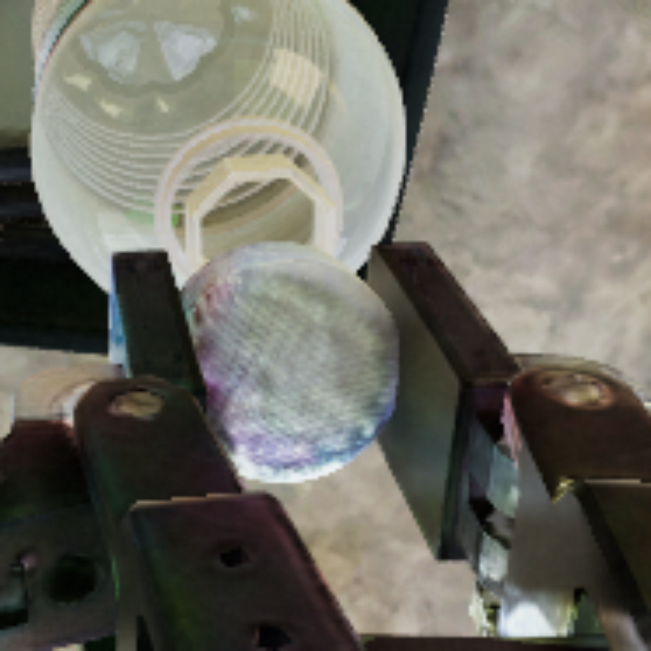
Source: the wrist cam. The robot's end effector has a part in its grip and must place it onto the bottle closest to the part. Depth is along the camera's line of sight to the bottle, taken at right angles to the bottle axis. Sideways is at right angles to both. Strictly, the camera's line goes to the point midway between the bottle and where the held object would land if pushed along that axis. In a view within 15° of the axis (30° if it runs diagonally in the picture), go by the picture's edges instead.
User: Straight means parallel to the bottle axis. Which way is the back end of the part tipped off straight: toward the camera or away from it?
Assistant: The back end is tipped toward the camera.
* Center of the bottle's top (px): [262, 239]
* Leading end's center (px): [269, 351]
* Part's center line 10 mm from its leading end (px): [286, 373]
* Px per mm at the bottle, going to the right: 7.3
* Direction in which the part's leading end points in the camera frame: [0.02, -0.22, 0.97]
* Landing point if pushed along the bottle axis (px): [231, 259]
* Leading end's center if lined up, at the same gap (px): [307, 328]
